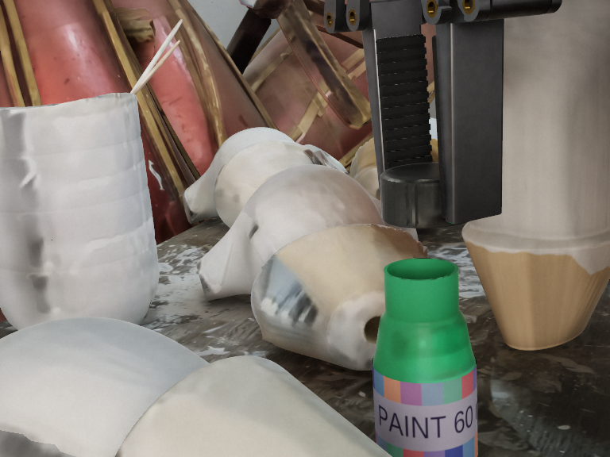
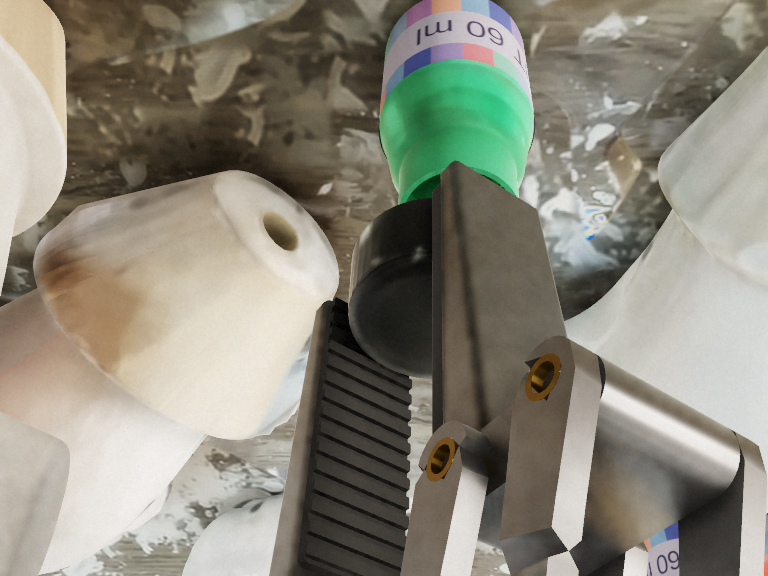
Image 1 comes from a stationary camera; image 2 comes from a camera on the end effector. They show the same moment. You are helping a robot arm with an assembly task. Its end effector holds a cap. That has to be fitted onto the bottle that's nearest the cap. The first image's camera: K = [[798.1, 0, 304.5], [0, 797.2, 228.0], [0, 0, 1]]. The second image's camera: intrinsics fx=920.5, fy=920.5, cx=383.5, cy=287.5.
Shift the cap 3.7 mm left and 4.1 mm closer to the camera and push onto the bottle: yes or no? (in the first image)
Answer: Yes. It's already straight, so go ahead.
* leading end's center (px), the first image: [429, 216]
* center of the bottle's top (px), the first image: [420, 268]
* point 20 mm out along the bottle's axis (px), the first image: [419, 217]
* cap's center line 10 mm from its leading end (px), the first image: [428, 190]
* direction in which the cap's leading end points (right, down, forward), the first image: [0.08, 0.96, 0.25]
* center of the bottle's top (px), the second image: [458, 218]
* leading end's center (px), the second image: [436, 265]
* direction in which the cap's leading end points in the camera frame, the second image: [0.04, -0.66, 0.75]
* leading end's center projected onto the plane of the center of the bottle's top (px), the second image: [436, 210]
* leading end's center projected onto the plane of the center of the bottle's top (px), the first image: [430, 265]
